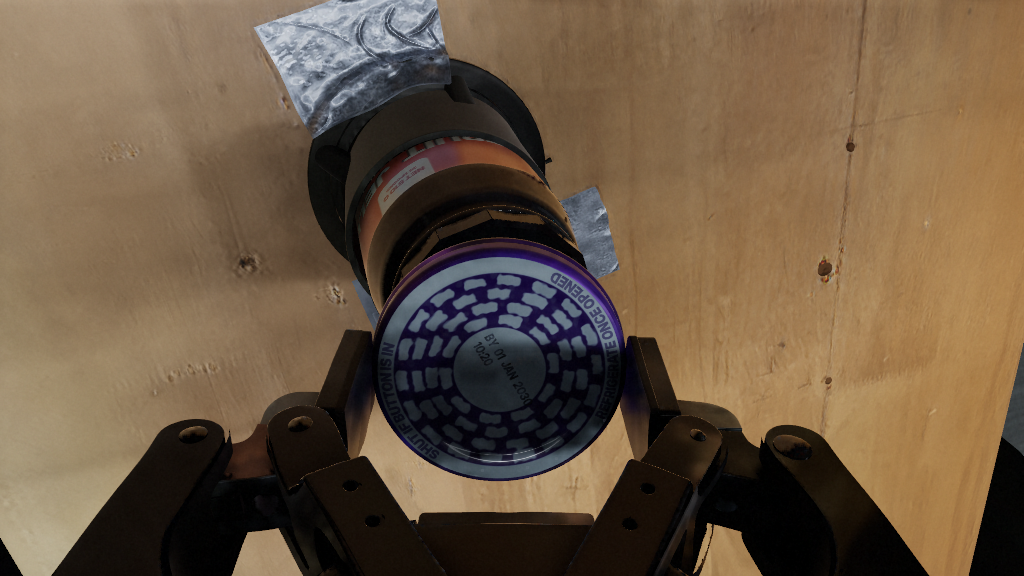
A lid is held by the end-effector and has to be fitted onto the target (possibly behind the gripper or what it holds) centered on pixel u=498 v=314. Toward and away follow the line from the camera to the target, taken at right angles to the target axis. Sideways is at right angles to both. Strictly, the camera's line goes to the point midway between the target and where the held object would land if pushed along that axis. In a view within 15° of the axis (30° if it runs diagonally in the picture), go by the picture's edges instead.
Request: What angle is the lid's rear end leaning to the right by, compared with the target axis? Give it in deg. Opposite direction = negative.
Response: -9

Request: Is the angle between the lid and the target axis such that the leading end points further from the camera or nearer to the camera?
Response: further

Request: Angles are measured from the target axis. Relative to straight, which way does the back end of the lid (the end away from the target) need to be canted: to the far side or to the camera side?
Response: Far side

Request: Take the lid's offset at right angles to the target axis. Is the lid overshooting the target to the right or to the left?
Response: left
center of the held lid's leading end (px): [499, 358]
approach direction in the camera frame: [-0.25, -0.43, 0.87]
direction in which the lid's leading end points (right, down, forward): [-0.03, -0.33, 0.94]
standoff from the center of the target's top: 23.9 mm
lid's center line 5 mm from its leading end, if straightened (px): [503, 368]
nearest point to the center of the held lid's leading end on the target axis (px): [518, 355]
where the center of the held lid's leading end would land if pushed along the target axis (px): [480, 317]
